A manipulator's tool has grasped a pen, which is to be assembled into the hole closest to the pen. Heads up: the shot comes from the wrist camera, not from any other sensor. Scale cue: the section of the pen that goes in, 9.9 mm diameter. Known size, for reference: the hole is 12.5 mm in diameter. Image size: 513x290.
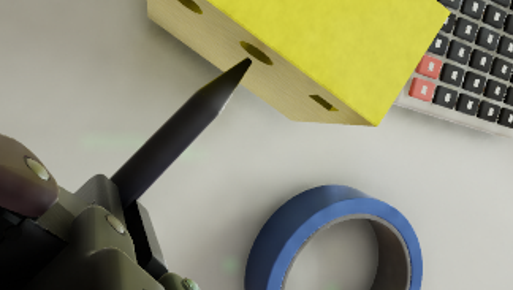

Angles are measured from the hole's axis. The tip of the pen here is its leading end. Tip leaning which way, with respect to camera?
Away from the camera.
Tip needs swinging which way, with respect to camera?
Toward the camera.
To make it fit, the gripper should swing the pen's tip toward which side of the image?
Left
